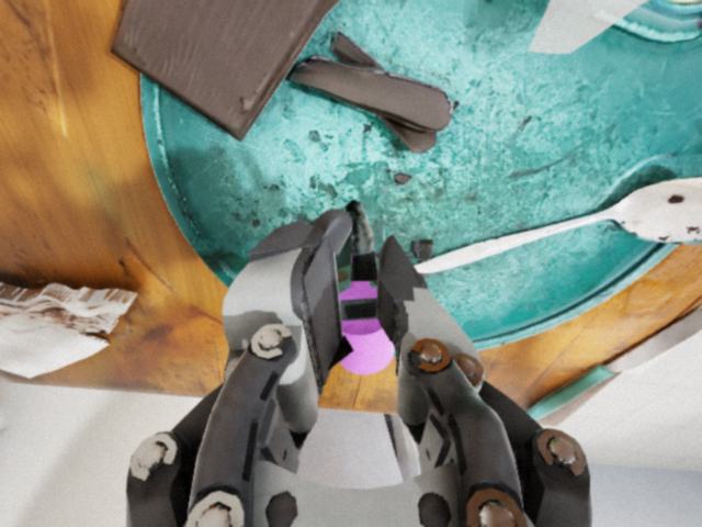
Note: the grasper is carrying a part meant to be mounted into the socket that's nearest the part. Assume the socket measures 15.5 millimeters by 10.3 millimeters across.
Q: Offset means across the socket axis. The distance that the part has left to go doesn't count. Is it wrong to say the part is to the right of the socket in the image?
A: No
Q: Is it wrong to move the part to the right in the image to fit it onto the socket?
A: Yes
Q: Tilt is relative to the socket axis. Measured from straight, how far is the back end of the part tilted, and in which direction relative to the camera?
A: 12.4°, toward the camera
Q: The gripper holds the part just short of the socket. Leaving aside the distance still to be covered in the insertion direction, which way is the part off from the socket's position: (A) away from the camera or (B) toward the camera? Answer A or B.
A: B
